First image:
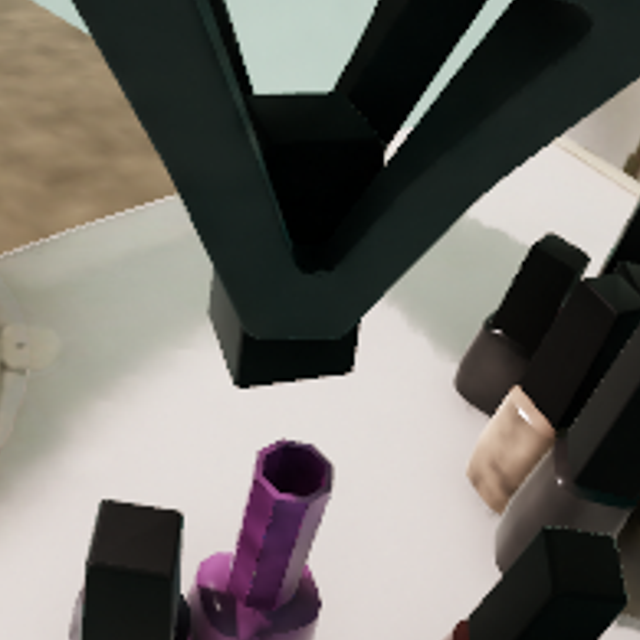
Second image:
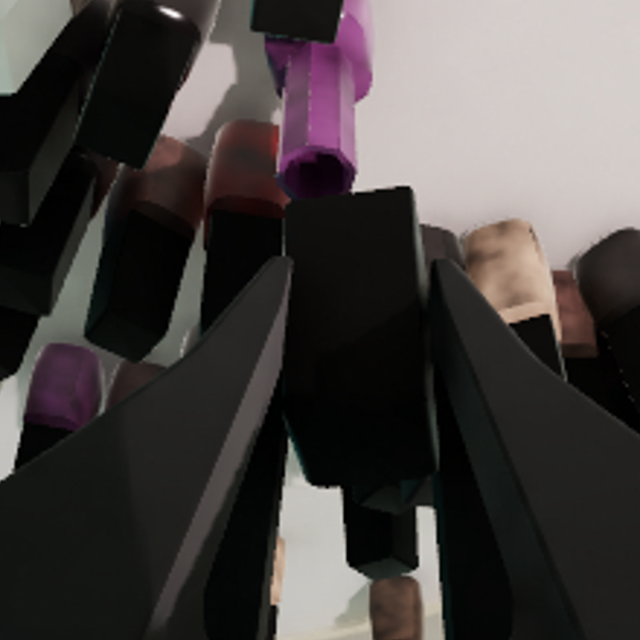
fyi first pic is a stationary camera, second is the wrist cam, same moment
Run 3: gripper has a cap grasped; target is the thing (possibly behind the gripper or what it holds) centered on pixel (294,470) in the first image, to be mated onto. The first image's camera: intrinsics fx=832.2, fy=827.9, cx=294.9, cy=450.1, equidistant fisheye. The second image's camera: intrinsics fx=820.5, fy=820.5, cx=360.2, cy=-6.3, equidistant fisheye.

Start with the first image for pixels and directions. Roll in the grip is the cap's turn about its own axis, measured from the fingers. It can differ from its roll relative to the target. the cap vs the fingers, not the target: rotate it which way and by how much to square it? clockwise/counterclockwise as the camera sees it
clockwise, 9.8°

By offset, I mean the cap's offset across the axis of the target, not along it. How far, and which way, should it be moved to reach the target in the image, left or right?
8.3 mm right

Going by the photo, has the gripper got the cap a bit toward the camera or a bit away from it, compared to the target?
A bit away from the camera, 4.6 mm.

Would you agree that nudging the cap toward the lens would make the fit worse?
No

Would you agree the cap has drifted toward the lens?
No

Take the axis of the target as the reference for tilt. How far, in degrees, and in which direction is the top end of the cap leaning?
4.2° to the left

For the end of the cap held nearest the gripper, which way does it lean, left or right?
left

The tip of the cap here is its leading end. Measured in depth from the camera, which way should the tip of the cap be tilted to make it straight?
Toward the camera

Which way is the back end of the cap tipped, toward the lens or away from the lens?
Toward the lens

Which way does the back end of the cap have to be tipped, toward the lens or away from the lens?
Away from the lens
